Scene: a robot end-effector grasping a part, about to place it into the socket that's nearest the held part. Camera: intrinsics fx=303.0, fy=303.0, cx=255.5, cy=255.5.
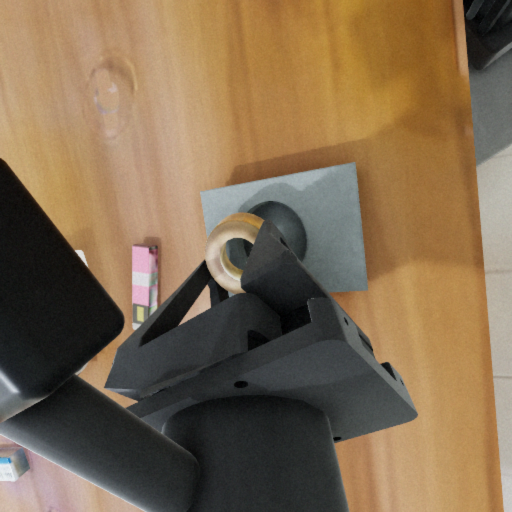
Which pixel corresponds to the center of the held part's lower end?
[244, 250]
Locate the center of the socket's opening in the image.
[270, 241]
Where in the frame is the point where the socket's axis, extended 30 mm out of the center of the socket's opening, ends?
[254, 247]
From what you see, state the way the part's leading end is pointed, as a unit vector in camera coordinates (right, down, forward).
[0.18, -0.37, 0.91]
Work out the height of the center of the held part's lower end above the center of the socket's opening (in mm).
11
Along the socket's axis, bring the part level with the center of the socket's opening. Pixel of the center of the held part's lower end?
[250, 248]
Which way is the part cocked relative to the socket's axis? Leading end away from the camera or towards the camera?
Away
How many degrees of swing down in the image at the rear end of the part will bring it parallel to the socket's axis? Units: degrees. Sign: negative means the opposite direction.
-15
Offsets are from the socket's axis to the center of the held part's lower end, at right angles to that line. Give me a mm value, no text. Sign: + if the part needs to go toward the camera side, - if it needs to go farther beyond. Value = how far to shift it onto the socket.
14
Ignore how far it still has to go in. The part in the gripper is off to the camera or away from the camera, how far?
Away from the camera, 14 mm.
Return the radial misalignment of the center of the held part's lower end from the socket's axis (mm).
14
